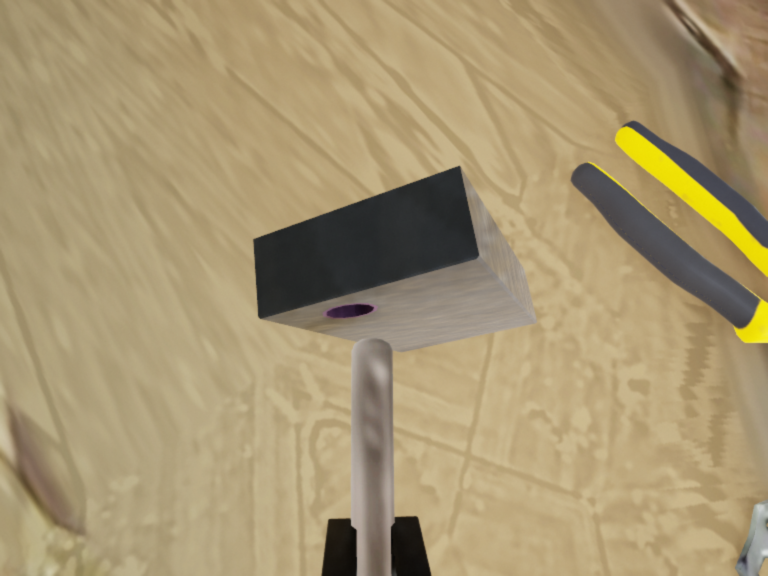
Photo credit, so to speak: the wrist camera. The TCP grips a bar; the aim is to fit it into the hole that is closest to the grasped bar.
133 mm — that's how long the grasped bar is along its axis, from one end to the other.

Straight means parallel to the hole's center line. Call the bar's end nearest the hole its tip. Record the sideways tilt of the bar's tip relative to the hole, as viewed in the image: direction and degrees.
Right, 7°
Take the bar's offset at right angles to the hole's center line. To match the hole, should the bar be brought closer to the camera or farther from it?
Closer
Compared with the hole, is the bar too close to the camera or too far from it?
Too far
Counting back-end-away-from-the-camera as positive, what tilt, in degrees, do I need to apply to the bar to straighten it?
-7 degrees
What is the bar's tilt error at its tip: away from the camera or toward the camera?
The tip is off by 7° toward the camera.
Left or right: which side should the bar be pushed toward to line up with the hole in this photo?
left
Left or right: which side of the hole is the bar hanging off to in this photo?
right
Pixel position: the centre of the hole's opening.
[350, 311]
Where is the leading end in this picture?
[371, 337]
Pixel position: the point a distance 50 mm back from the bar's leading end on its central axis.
[374, 519]
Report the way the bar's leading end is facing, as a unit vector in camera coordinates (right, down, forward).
[-0.02, -0.98, 0.19]
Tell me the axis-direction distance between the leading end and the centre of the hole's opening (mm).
8 mm
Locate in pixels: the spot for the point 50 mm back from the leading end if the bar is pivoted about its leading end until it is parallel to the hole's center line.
[396, 522]
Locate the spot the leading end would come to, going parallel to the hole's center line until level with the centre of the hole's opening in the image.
[367, 310]
